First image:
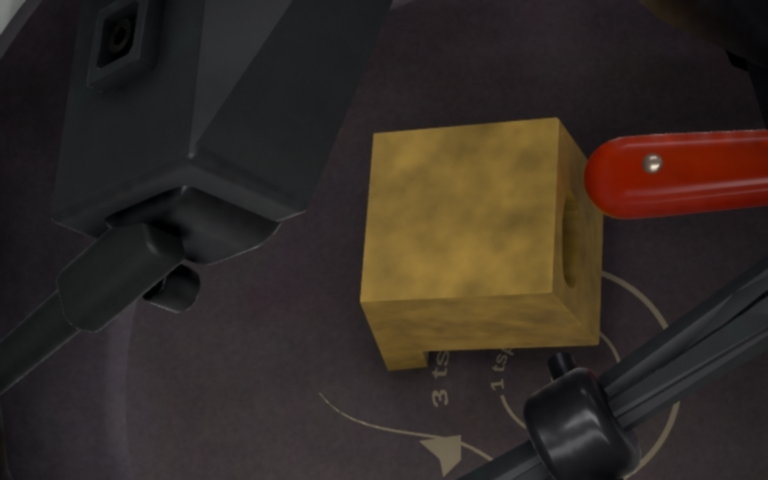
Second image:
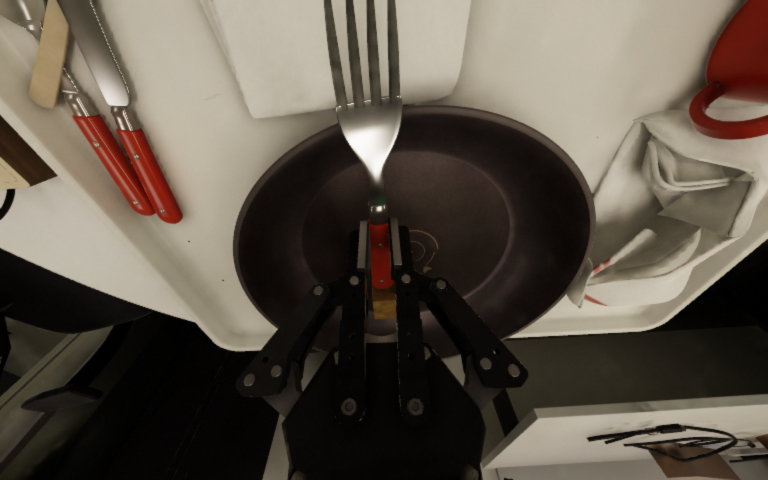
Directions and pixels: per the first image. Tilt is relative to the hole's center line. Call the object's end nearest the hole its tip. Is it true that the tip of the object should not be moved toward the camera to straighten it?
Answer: Yes
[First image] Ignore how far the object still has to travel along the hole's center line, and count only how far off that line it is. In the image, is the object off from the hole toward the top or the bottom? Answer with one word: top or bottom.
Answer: top
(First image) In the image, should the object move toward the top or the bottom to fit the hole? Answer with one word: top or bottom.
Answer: bottom
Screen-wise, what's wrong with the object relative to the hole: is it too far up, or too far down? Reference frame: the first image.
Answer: It's too far up on the screen.
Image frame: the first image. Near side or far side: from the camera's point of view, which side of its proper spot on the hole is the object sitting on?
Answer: Far side
